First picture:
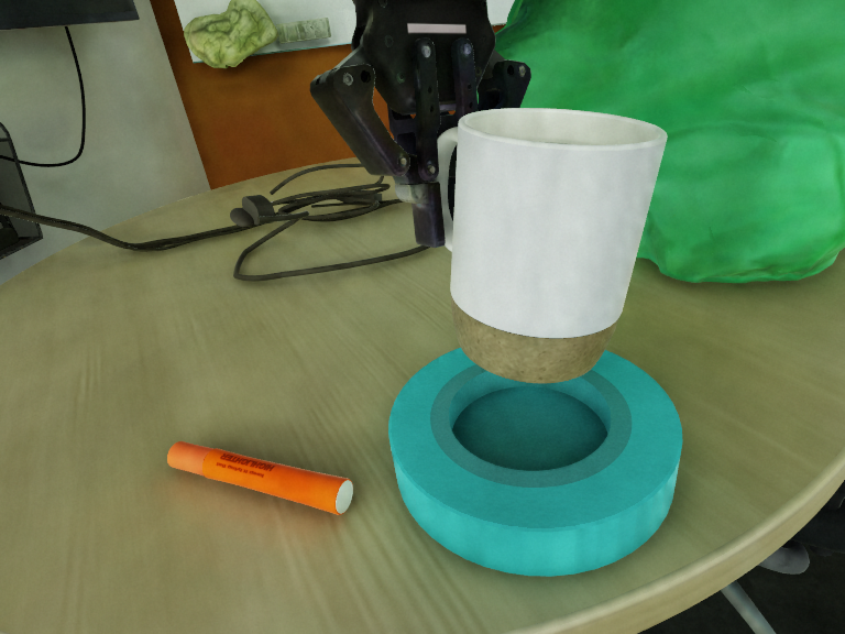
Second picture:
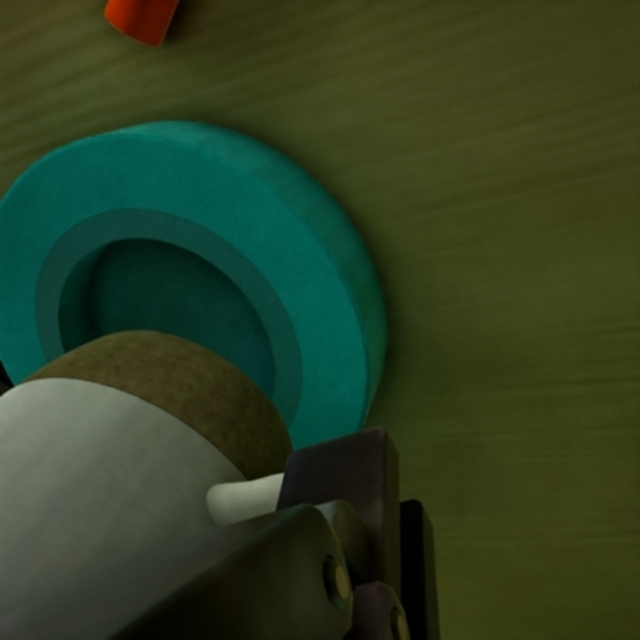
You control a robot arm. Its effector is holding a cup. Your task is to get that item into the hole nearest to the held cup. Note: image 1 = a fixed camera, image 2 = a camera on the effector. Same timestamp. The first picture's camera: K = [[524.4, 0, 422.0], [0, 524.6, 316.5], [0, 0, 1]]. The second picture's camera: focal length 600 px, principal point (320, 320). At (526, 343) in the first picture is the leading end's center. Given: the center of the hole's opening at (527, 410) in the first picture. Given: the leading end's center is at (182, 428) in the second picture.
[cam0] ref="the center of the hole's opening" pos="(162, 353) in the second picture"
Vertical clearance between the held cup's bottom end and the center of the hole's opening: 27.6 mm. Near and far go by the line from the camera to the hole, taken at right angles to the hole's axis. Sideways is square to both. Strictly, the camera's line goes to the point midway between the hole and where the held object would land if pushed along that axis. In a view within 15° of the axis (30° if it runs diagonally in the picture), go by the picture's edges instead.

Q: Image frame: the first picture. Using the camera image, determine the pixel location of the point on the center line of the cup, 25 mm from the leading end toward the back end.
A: (532, 303)
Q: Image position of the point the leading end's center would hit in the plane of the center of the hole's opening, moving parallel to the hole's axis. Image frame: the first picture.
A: (527, 383)
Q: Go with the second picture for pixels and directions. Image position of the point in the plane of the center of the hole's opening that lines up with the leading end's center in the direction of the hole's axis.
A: (219, 382)
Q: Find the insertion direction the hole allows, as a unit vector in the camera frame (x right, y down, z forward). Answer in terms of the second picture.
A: [0.28, -0.42, 0.87]
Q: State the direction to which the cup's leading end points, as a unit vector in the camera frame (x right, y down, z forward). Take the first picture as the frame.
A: [-0.03, 0.86, 0.50]
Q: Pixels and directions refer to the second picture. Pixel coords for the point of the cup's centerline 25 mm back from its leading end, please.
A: (139, 488)
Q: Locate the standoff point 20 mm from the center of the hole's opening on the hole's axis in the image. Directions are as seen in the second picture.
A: (131, 381)
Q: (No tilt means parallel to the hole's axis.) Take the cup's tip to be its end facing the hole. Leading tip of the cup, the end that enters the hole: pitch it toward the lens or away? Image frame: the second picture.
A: Away
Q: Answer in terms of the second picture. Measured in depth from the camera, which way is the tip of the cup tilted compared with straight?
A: Toward the camera
